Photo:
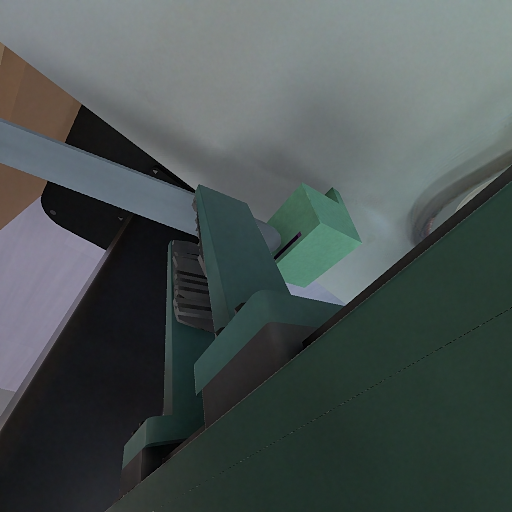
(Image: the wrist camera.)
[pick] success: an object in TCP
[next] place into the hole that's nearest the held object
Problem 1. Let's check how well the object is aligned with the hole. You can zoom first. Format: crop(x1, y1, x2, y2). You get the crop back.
crop(110, 120, 330, 340)
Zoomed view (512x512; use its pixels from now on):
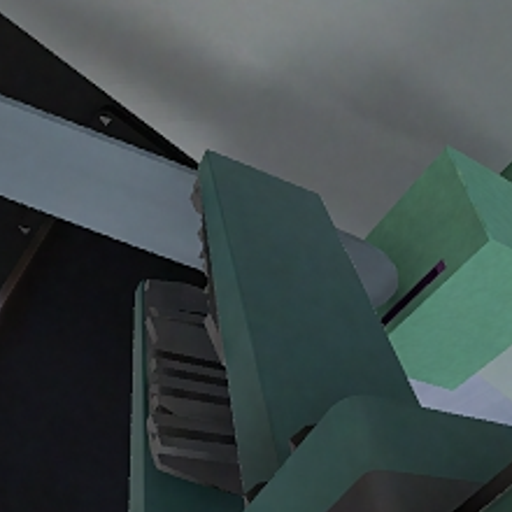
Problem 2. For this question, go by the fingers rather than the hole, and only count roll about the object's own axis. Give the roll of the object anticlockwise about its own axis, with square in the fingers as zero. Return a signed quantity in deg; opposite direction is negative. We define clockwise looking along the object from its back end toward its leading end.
-7
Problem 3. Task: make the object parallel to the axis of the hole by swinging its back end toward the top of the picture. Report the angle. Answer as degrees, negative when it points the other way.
0
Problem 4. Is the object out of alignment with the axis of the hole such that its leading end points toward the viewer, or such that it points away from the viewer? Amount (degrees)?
toward, 1°
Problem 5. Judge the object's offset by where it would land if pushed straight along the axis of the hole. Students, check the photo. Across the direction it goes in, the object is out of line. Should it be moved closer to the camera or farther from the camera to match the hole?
Closer
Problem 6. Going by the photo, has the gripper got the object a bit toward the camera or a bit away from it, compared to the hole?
A bit away from the camera, 5.6 mm.
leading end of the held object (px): (389, 295)
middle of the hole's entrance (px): (403, 302)
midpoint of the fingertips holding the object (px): (225, 248)
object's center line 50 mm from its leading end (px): (200, 223)
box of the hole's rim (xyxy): [372, 266, 438, 335]
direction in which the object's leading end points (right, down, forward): [0.81, 0.28, 0.52]
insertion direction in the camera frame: [0.81, 0.27, 0.53]
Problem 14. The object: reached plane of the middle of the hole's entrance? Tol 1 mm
yes
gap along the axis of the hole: 0.7 mm
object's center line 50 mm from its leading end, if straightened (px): (201, 225)
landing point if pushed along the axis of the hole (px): (391, 296)
